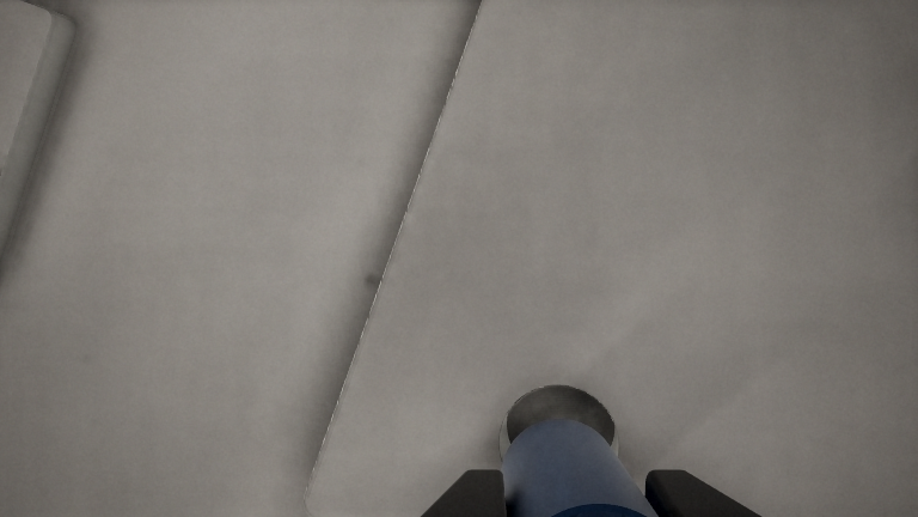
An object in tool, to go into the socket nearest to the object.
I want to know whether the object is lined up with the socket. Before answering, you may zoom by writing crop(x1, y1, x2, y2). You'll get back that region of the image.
crop(420, 257, 680, 517)
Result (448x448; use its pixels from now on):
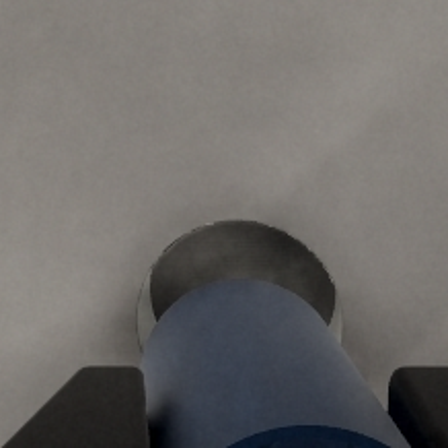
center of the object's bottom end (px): [241, 379]
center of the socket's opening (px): [238, 323]
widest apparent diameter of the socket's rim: 207 px
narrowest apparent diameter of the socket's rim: 199 px
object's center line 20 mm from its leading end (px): [261, 439]
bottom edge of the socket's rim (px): [238, 425]
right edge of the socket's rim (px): [342, 325]
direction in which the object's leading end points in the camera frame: [0.04, 0.03, 1.00]
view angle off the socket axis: 12.2°
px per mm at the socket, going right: 12.2
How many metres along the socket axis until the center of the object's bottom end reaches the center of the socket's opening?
Hard to tell when looking along the axis: probably 0.0000 to 0.0120 m. A side view would settle it.
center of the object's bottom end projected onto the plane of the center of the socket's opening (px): [242, 364]
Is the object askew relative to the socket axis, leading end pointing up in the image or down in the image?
down
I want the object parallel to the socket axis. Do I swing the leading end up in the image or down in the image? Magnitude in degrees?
up, 2.6°
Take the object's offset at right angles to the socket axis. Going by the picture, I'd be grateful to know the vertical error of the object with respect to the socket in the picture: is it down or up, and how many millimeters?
Down, 3.4 mm
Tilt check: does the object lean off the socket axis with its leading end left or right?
left
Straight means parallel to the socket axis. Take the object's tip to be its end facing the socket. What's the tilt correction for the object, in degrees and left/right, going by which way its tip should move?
5.1° right
